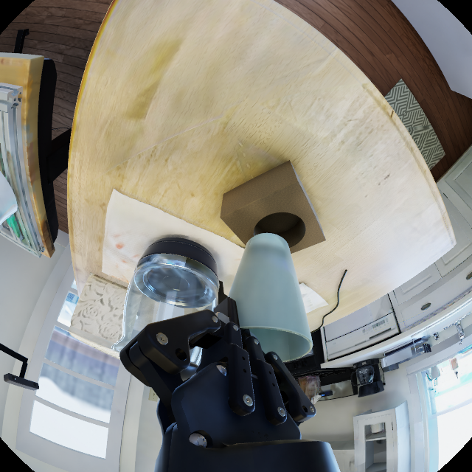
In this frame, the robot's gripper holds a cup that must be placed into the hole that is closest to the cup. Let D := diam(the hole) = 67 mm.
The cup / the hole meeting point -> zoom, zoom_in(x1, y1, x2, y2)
zoom_in(130, 190, 350, 410)
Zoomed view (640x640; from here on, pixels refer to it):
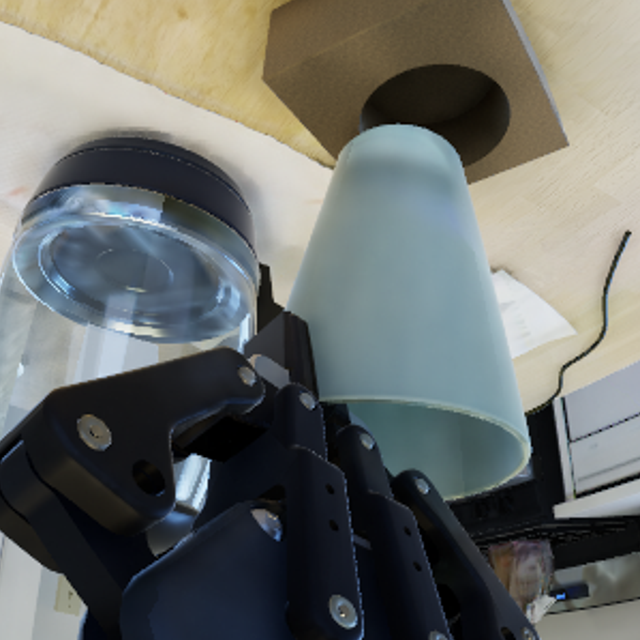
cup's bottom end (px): (399, 173)
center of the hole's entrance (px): (435, 123)
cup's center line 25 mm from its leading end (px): (397, 216)
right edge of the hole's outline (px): (510, 114)
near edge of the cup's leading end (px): (392, 123)
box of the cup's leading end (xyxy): [336, 123, 462, 217]
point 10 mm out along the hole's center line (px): (438, 140)
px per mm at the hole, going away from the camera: 1.6
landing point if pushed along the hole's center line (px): (396, 141)
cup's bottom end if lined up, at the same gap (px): (440, 155)
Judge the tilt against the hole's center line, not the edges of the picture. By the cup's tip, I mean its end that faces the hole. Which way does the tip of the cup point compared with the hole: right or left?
Right
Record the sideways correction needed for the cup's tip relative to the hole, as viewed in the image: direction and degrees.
Left, 4°
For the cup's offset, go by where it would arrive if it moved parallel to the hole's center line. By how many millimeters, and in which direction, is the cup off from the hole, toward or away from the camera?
8.3 mm away from the camera
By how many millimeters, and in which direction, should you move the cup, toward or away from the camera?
8.3 mm toward the camera
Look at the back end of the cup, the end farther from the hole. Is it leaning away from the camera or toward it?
Toward it
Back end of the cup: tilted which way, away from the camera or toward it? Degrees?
Toward the camera, 7°
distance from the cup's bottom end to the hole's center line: 20.0 mm
